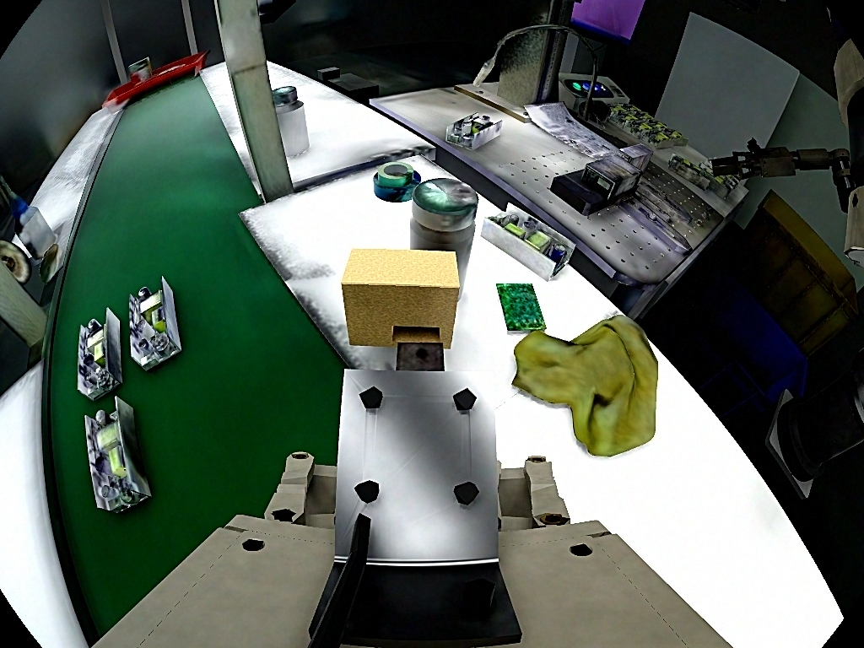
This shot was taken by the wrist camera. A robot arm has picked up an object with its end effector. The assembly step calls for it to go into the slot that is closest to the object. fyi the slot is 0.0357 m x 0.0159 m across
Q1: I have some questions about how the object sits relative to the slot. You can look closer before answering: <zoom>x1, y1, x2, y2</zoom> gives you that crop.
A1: <zoom>350, 280, 460, 390</zoom>
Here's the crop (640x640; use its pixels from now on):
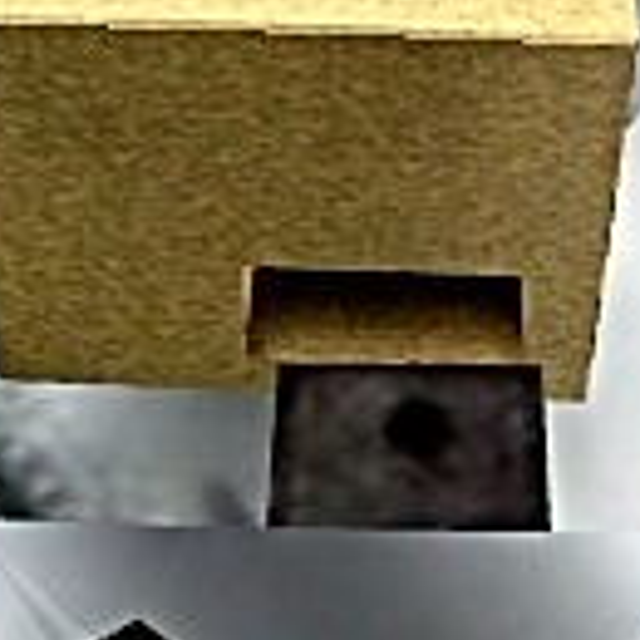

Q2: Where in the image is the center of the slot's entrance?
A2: (386, 317)

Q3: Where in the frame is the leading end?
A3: (410, 394)

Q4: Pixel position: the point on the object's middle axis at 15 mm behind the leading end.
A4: (408, 493)

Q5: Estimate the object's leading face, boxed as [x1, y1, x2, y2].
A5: [278, 362, 542, 425]

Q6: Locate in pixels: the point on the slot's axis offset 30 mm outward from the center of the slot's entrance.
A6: (382, 501)

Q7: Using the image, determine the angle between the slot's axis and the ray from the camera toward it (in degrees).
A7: 45°

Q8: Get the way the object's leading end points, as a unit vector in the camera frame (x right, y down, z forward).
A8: [-0.02, -0.68, 0.73]

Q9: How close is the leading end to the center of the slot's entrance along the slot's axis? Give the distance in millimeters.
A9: 20.7 mm

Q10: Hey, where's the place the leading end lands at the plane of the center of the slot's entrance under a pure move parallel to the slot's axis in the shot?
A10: (411, 270)

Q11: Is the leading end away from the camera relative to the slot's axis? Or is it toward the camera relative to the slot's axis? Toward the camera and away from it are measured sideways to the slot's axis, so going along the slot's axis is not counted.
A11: toward

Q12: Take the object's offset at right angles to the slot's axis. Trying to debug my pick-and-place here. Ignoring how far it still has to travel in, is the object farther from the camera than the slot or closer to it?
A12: Closer

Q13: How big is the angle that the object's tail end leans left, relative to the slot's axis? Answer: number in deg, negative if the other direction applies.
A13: 0

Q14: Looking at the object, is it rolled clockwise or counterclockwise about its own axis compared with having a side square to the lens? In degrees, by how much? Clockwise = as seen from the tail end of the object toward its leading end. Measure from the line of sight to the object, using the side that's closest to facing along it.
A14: 0°

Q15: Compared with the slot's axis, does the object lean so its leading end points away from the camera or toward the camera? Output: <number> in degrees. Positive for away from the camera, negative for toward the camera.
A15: 0

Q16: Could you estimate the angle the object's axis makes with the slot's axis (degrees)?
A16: 0°
